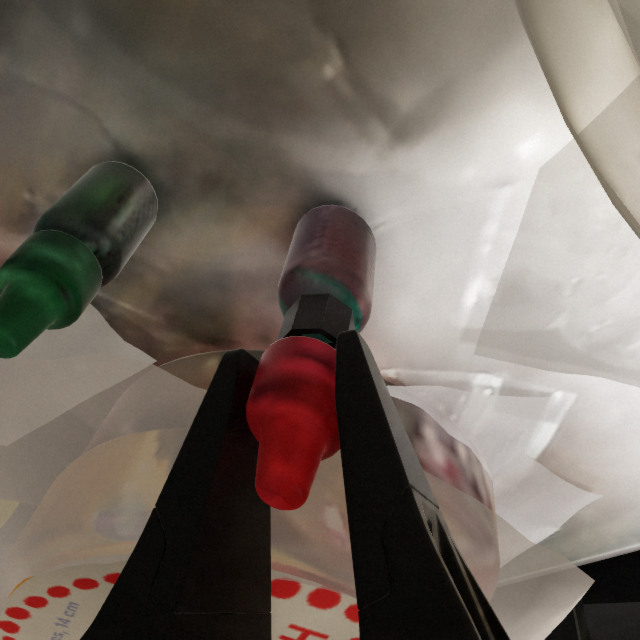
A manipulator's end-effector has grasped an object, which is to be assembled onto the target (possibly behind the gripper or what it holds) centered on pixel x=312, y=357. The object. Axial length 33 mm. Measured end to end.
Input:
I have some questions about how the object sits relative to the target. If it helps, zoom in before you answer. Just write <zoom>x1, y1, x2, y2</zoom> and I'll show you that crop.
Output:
<zoom>190, 280, 450, 540</zoom>
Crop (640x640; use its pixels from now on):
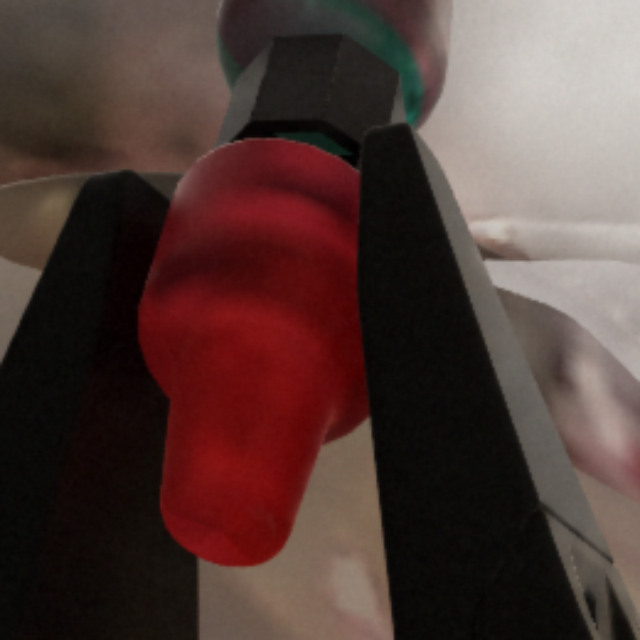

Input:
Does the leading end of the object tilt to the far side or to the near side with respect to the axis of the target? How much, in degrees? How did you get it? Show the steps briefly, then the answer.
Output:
Leading end at (288, 232)
30 mm back along its center line: (215, 493)
If it were straight, that would be at (220, 511)
The difference has a component of 16.0 px to the near side
At about 8.54 px/mm, that's 16.0 / 8.54 = 1.9 mm
Its rear end leans asin(1.9 / 30) = 4° that way, so its leading end points to the far side
Final answer: far side, 4°

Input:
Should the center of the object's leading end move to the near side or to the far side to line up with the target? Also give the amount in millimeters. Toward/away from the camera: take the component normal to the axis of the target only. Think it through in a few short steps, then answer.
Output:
Leading end at (288, 232), target at (300, 190)
Gap along the axis ≈ 4.0 mm
Pushed straight on, it lands at (296, 202)
Its miss has a component of 13.1 px to the far side
Scale that way ≈ 8.28 px/mm
Offset = 13.1 / 8.28 = 1.6 mm
Final answer: near side, 1.6 mm

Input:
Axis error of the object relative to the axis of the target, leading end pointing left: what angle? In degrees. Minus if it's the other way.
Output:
-1

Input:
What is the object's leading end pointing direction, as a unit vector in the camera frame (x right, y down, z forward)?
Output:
[0.16, -0.54, 0.82]
